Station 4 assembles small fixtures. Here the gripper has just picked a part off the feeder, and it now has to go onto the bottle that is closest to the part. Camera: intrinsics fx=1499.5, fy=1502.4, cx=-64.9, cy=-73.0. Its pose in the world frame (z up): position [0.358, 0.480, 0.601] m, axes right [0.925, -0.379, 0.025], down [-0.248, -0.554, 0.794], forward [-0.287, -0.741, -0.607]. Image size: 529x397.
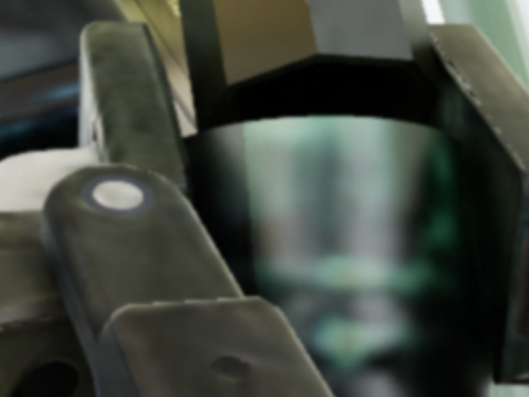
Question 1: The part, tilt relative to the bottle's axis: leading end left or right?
Right
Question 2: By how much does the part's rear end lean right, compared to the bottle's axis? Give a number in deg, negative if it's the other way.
-5.9
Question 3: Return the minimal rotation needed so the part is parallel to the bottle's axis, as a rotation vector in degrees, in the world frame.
[-11, 7, 0]
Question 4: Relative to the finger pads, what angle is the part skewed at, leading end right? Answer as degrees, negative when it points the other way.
-0.1
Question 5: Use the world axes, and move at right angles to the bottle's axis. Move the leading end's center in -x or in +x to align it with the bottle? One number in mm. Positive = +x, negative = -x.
+2.3
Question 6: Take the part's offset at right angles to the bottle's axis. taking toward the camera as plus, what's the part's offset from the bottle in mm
+2.2 mm
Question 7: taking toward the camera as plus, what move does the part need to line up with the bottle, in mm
-2.2 mm
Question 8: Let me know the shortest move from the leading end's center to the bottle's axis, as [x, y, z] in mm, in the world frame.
[2.3, -2.4, 0.0]
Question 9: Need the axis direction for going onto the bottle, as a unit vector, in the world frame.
[0.00, 0.00, -1.00]
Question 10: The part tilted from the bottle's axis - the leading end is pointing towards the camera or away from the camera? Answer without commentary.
Towards
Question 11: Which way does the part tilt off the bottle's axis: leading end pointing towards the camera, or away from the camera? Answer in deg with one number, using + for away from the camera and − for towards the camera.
-11.9
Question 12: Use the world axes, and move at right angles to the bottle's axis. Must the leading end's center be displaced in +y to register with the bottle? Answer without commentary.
No
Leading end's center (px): (303,160)
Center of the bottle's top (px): (320,118)
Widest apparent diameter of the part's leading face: 314 px
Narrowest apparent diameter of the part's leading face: 82 px
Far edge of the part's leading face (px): (315,197)
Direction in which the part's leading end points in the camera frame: [0.02, -0.91, 0.41]
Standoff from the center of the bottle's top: 5.7 mm
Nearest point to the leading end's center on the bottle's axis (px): (331,166)
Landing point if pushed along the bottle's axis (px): (294,111)
